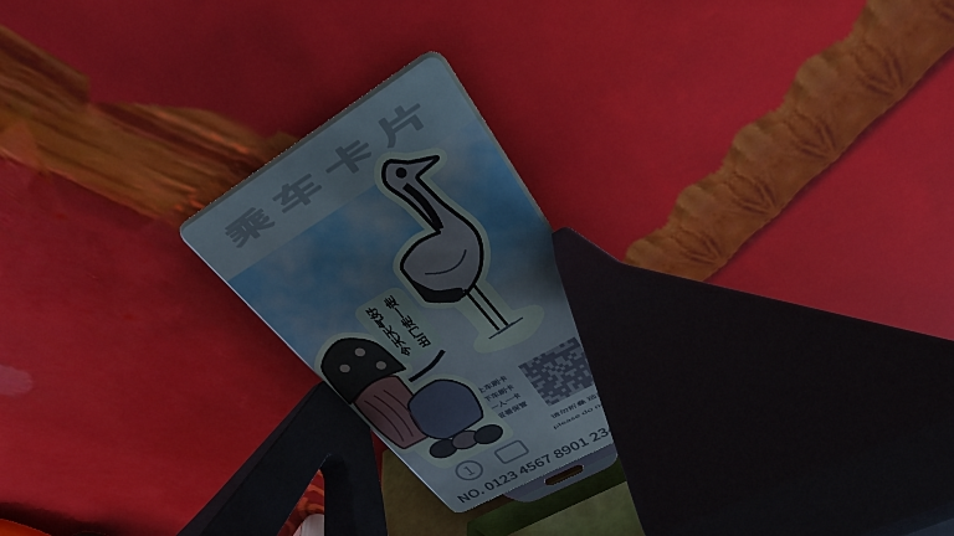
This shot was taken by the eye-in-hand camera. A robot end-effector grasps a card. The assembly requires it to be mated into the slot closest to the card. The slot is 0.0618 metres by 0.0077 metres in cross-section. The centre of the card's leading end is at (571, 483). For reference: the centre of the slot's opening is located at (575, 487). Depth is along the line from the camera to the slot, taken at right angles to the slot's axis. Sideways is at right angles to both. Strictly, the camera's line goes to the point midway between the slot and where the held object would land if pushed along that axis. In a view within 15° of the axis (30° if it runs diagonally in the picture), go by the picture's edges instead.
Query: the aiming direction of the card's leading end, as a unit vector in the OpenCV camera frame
[0.54, 0.74, 0.40]
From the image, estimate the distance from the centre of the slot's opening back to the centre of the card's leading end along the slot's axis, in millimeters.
2.3
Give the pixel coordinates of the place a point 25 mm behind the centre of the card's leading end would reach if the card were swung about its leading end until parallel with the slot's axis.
(518, 431)
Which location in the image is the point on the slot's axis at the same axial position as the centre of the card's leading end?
(571, 483)
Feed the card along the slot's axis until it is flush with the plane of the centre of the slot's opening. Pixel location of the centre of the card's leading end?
(575, 487)
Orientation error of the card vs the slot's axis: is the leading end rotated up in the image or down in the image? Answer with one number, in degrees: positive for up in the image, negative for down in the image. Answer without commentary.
-5
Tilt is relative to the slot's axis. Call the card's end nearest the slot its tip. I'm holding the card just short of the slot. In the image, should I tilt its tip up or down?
Up
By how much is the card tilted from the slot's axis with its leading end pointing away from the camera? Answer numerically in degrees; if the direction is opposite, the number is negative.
-8
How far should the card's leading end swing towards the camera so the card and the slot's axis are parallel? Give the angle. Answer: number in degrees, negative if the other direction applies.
-8
